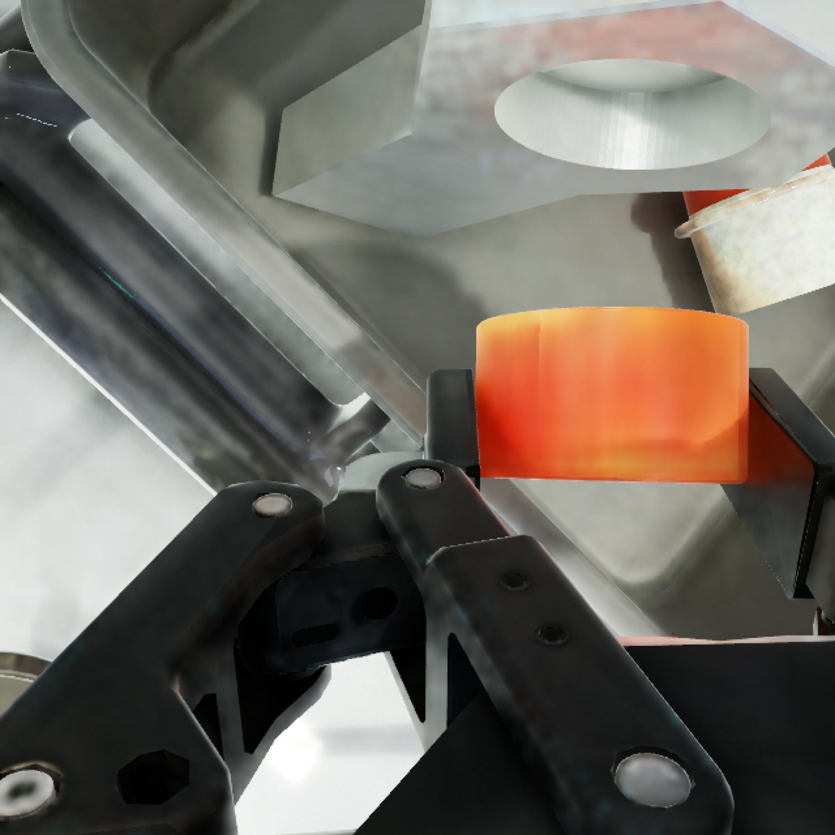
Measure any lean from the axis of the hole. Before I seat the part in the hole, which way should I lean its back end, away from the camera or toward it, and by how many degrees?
Toward the camera, by 3.5 degrees.
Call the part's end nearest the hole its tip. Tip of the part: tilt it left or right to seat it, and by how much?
Right by 4.6°
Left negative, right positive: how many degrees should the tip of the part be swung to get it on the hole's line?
4.6°
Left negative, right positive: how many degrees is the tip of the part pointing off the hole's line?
-4.6°
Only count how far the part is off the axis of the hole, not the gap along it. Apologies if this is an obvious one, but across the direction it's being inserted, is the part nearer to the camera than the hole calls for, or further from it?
further
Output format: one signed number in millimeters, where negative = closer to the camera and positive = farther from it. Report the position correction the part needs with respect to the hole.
-1.8
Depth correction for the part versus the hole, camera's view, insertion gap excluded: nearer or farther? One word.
nearer
